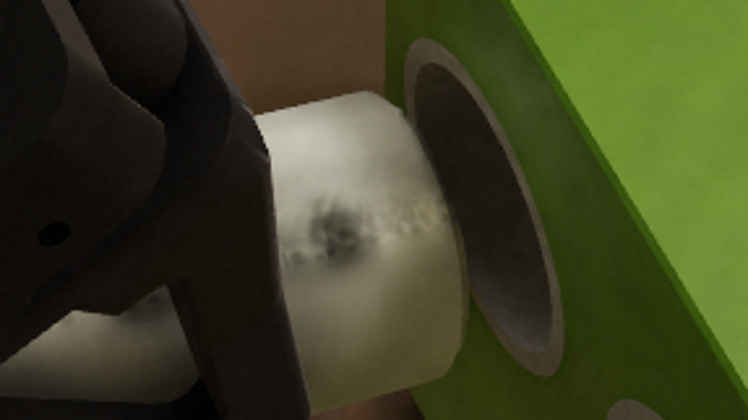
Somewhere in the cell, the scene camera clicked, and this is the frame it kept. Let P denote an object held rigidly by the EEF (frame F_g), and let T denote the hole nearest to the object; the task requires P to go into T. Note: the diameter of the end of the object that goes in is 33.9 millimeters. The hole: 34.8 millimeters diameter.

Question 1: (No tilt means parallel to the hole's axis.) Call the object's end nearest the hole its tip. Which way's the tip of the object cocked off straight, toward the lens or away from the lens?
Away

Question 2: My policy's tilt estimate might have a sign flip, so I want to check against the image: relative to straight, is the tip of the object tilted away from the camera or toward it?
The tip is tilted away from the camera.

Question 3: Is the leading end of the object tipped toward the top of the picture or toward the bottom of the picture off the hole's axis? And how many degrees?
down, 6°

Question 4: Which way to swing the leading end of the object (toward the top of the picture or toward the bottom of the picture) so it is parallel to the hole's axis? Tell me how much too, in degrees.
up, 6°

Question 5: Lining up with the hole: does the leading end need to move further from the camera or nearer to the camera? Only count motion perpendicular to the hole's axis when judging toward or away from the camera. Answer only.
nearer

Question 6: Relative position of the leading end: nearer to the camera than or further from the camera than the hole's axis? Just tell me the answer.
further

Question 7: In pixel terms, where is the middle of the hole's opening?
x=481, y=209

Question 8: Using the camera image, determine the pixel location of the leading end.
x=407, y=233

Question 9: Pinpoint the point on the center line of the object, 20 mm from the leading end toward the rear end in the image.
x=245, y=275

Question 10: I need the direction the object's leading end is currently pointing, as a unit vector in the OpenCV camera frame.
[0.87, -0.25, 0.42]

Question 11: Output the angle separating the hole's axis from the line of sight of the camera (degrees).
74°

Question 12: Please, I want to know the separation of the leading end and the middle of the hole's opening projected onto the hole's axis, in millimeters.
7 mm

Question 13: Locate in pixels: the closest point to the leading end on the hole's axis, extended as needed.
x=423, y=231
